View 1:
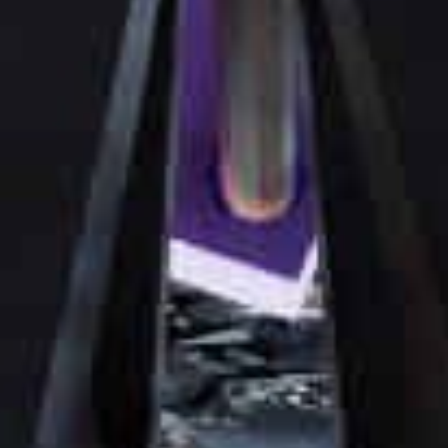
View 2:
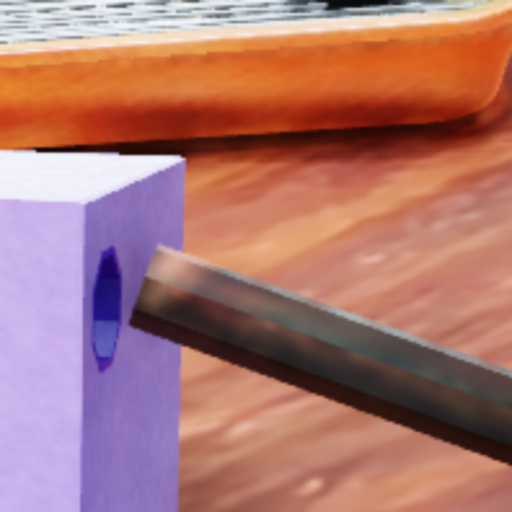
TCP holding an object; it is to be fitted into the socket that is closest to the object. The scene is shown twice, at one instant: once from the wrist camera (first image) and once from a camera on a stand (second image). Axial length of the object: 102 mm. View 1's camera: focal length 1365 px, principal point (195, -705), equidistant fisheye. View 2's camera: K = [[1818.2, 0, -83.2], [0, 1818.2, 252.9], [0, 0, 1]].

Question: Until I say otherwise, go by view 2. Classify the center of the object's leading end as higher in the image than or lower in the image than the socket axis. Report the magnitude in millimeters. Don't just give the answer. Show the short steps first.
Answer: Leading end at (142, 284), socket at (107, 309)
Gap along the axis ≈ 3.5 mm
Pushed straight in, it lands at (104, 282)
Its miss has a component of 26.5 px up in the image
Scale that way ≈ 11.25 px/mm
Offset = 26.5 / 11.25 = 2.4 mm
Final answer: Higher, 2.4 mm
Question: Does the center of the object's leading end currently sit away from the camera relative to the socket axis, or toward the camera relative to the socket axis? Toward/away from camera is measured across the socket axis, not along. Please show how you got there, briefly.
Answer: View 2: leading end at (142, 284), socket at (107, 309)
View 1: leading end at (258, 195), socket at (257, 178)
Let g be the gap along the axis, d the offset away from view 2's camera, and s the offset downward in view 2
s ≈ -2.4 mm
In view 2 it looks 3.0 mm out along the axis: 0.97 g + 0.23 d = 3.0
In view 1 it looks 0.1 mm across the axis (right is positive): -0.82 d + 0.57 s = 0.1
Solving: g = 3.5 mm, d = -1.8 mm
Final answer: Toward
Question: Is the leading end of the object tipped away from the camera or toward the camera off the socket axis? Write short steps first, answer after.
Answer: If it were straight, the object would be seen about 78° from end-on
It's seen about 88° from end-on
Its back end leans 88 - 78 = 10° away from the camera, so its leading end points toward the camera
Final answer: Toward
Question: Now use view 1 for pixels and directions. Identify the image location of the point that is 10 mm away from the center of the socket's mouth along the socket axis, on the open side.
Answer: (255, 158)
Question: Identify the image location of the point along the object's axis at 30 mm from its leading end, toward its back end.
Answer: (253, 38)
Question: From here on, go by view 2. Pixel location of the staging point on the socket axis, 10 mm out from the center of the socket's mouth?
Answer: (218, 315)
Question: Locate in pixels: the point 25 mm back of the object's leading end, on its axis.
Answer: (419, 384)
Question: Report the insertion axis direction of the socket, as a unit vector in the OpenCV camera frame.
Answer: [-0.94, -0.05, 0.33]
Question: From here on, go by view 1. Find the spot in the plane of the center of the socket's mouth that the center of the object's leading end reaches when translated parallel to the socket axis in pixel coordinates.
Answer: (259, 201)
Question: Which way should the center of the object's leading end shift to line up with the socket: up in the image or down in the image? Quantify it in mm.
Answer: Up, 2.9 mm
